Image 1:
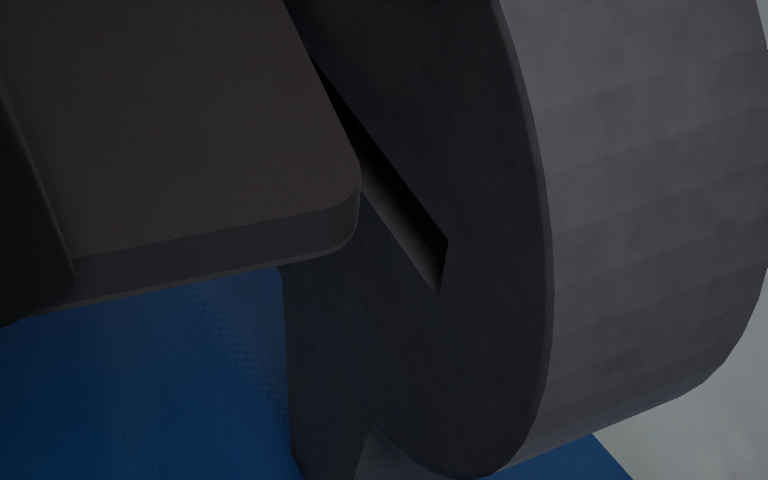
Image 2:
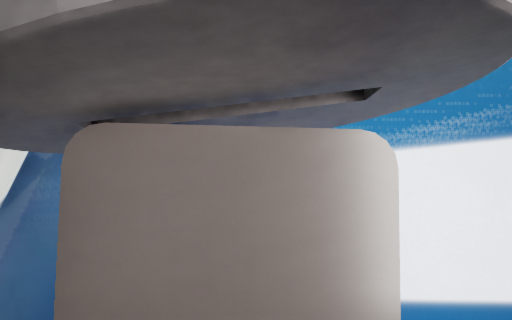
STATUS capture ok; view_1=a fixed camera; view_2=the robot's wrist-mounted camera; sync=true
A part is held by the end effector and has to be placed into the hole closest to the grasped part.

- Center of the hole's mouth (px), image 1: [341, 130]
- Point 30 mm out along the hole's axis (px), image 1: [196, 171]
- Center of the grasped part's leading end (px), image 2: [234, 129]
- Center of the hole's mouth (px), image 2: [232, 110]
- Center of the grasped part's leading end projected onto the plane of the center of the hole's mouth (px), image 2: [230, 97]
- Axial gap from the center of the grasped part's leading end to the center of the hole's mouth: 7.8 mm
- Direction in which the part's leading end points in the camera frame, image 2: [0.01, -1.00, 0.09]
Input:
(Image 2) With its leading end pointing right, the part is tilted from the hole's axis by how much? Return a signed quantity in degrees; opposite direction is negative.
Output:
8
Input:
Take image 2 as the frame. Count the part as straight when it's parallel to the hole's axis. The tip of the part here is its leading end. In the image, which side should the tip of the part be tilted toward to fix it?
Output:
Left
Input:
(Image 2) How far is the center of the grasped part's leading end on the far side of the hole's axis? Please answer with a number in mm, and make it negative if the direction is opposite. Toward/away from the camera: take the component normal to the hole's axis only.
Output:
-14.9
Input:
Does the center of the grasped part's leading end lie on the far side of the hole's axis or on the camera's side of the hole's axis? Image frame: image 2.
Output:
Camera's side
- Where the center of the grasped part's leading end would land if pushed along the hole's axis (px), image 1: [344, 67]
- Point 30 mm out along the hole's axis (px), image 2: [247, 220]
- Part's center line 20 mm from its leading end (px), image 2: [233, 213]
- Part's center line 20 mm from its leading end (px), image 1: [199, 95]
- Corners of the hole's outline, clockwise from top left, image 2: [75, 123], [382, 86], [365, 100], [92, 132]
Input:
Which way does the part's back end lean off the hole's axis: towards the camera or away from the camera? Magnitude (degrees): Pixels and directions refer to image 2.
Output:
1° away
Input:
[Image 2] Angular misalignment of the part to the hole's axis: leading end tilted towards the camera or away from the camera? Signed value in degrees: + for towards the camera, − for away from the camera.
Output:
1
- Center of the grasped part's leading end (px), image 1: [306, 77]
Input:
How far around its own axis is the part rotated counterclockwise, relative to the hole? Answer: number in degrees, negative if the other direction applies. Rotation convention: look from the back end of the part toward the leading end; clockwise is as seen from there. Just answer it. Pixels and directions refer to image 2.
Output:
-1
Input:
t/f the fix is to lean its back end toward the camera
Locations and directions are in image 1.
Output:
true
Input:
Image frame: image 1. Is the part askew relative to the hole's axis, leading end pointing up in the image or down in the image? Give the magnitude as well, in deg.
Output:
5° down
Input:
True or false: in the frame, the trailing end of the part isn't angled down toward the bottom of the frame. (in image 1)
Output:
True
